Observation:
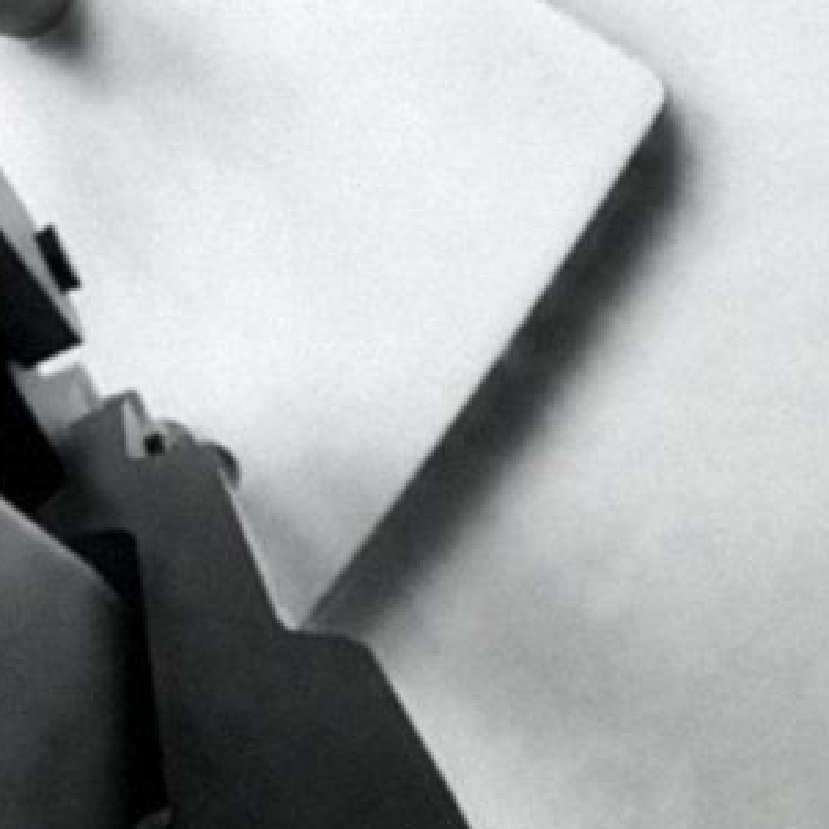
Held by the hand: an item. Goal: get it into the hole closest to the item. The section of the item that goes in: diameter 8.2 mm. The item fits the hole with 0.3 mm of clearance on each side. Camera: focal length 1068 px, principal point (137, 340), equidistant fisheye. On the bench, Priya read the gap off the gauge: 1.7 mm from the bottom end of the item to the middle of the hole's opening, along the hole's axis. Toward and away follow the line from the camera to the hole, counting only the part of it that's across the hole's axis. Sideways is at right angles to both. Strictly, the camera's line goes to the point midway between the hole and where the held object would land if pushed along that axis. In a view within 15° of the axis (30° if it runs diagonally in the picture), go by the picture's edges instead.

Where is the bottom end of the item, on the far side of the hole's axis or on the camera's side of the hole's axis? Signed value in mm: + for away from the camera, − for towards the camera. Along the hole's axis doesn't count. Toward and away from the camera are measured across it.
2
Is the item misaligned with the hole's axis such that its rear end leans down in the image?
Yes
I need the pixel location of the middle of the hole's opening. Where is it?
(208, 473)
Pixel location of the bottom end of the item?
(168, 445)
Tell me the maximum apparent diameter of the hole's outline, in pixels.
66
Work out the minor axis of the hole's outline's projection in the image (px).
56
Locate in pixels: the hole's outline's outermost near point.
(232, 456)
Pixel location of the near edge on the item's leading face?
(190, 428)
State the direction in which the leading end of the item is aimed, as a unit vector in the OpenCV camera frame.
[0.30, -0.27, 0.92]
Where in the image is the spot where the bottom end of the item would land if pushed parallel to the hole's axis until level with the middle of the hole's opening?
(173, 442)
